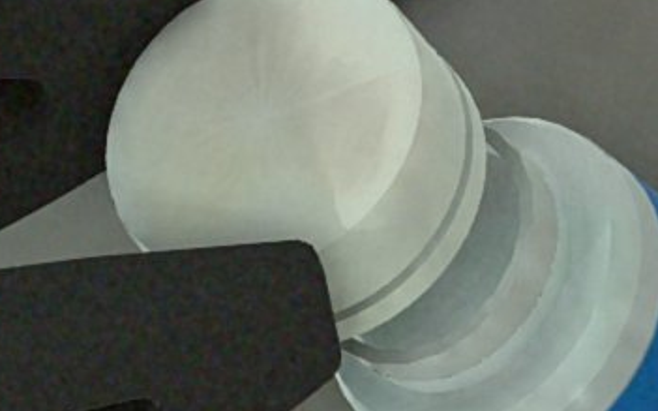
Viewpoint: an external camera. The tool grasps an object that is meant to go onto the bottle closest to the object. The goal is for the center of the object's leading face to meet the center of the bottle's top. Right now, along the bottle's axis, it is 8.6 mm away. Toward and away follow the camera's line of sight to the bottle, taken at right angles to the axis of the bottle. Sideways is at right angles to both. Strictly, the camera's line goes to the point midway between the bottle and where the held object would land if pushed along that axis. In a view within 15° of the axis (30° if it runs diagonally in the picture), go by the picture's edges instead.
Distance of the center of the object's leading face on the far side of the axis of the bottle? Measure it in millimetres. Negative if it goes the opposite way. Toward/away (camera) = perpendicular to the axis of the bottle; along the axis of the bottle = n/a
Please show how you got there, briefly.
Leading end at (322, 188), bottle at (418, 240)
Gap along the axis ≈ 8.6 mm
Pushed straight on, it lands at (381, 232)
Its miss has a component of 34.7 px away from the camera
Scale that way ≈ 9.51 px/mm
Offset = 34.7 / 9.51 = 3.6 mm
Answer: +3.6

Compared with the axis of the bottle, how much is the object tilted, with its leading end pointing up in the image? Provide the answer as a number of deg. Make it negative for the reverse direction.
-7

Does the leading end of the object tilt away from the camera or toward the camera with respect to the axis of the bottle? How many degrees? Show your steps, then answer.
If it were straight, the object would be seen about 42° from end-on
It's seen about 36° from end-on
Its back end leans 42 - 36 = 6° toward the camera, so its leading end points away from the camera
Answer: away, 6 degrees

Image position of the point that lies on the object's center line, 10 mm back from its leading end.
(271, 130)

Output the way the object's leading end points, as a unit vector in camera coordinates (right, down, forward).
[0.40, 0.45, 0.80]

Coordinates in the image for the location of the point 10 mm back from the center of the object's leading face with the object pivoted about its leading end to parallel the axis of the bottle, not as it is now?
(251, 136)

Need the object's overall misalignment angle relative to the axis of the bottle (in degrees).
10 degrees
